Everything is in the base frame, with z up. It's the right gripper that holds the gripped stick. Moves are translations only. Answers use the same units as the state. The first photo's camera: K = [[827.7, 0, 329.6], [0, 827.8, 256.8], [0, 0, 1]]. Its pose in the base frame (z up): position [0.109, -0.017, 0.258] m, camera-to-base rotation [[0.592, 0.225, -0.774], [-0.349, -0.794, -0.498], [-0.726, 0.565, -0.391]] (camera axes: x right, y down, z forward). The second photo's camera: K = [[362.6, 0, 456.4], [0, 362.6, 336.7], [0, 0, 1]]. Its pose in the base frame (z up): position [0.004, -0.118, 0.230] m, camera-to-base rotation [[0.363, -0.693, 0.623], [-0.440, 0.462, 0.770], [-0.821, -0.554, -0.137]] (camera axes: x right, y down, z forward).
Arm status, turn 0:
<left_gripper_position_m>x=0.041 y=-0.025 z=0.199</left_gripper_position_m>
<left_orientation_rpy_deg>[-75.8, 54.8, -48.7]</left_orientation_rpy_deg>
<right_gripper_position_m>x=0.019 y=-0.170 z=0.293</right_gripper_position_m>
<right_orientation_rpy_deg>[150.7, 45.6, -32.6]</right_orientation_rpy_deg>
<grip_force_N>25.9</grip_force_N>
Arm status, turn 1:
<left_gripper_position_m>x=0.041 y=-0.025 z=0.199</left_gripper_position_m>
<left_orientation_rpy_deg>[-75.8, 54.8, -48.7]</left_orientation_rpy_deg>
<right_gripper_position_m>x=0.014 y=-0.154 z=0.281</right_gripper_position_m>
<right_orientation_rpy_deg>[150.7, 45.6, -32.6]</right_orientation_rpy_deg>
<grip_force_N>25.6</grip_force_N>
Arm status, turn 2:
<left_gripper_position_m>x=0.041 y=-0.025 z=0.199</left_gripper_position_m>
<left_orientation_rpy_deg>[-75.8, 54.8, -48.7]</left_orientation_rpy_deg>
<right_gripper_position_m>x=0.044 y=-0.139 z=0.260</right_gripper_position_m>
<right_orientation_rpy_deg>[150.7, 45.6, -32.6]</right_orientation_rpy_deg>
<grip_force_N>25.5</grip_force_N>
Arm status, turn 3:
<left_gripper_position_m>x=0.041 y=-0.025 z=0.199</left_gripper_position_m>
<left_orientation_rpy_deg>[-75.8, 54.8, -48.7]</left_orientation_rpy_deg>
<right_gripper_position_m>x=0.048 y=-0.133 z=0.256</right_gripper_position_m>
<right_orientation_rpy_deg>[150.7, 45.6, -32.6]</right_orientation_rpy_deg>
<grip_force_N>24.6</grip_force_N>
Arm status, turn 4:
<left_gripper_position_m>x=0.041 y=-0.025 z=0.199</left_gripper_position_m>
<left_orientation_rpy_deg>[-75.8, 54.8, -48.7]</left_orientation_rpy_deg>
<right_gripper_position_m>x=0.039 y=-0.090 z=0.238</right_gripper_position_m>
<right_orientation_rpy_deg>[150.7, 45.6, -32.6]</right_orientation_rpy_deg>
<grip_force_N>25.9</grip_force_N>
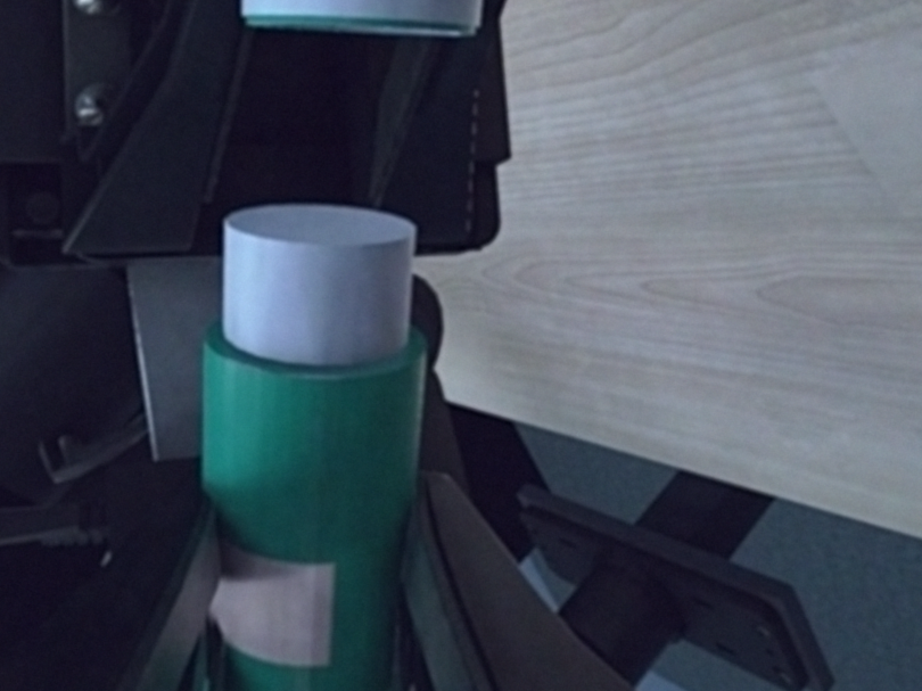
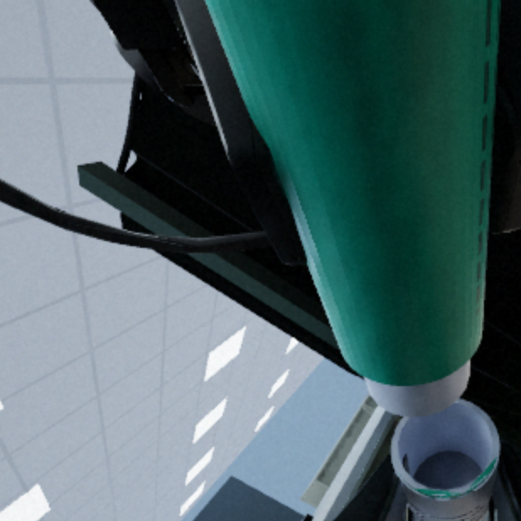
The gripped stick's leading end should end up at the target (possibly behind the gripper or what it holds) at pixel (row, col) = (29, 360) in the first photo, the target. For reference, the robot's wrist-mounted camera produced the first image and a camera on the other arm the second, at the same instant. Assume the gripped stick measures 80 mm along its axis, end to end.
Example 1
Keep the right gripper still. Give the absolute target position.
x=0.039 y=-0.090 z=0.238
